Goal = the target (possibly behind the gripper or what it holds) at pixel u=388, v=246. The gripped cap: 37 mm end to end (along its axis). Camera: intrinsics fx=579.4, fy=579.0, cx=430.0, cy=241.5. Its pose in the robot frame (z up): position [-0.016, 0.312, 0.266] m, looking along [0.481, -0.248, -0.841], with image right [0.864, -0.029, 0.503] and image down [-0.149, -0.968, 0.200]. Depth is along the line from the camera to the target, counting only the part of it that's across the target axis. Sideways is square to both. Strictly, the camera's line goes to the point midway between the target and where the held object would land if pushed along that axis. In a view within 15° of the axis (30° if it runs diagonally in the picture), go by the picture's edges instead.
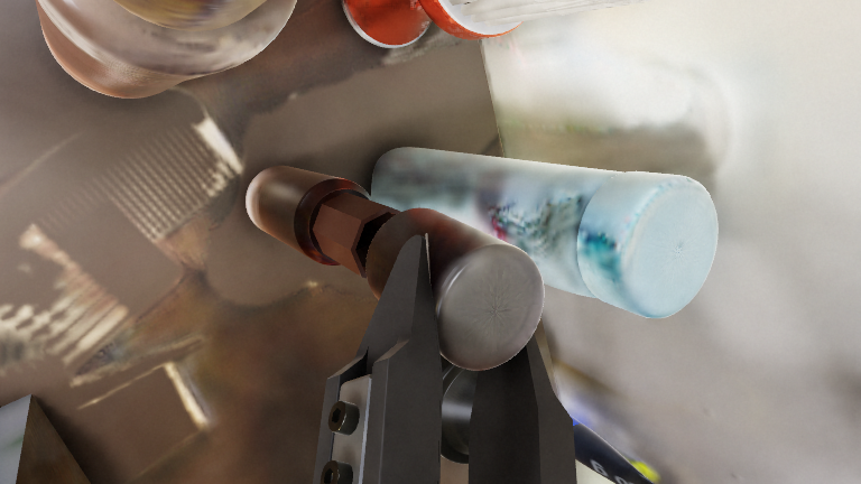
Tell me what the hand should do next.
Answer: Swing the gripped cap's tail end 4 degrees toward the top of the picture, pivoting on its leading end. Move the gripped cap 3 mm further from the camera. Then guide it straight on.
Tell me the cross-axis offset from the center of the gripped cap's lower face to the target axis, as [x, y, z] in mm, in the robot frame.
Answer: [2.3, -1.0, 0.0]
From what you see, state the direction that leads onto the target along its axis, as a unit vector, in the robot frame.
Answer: [0.00, 0.00, -1.00]
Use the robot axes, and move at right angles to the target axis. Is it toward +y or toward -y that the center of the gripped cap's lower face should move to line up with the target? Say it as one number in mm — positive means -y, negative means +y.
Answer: 1
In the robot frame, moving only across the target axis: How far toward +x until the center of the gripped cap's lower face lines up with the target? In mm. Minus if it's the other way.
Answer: 2
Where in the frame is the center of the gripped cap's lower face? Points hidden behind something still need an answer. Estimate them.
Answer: (415, 260)
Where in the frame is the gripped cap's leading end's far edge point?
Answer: (455, 278)
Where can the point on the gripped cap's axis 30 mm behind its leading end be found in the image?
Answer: (475, 298)
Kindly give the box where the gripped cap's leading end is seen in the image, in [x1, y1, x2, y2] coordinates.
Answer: [365, 207, 461, 311]
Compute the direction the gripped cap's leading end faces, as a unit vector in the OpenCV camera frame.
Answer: [-0.47, -0.26, 0.84]
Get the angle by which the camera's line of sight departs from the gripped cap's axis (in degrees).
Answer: 32 degrees
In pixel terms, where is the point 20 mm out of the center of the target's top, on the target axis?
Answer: (420, 261)
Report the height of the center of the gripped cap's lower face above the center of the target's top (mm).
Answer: 21 mm
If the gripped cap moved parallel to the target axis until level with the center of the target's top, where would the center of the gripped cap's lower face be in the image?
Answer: (381, 244)
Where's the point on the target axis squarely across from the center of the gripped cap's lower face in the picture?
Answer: (423, 262)
